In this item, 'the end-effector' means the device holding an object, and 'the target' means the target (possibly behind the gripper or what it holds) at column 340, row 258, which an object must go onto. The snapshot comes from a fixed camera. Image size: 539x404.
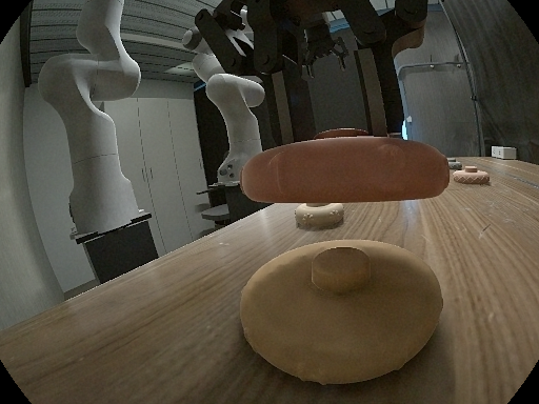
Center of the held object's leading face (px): (345, 197)
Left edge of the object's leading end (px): (256, 199)
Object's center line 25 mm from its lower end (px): (342, 139)
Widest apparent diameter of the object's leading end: 193 px
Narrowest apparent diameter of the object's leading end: 10 px
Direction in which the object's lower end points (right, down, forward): [0.04, 1.00, 0.05]
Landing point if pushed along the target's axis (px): (348, 250)
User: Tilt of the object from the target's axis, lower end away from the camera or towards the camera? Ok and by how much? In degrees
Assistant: Towards, 10°
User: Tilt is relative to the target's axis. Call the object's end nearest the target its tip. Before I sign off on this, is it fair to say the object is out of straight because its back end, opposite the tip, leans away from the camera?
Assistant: Yes
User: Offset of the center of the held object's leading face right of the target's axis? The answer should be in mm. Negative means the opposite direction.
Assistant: 4
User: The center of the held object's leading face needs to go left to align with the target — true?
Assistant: Yes
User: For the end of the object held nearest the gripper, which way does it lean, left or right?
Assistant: right
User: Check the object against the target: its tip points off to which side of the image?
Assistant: Left
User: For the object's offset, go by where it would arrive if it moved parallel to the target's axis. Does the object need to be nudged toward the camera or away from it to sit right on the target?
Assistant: Toward it
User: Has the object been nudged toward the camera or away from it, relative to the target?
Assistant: Away from it
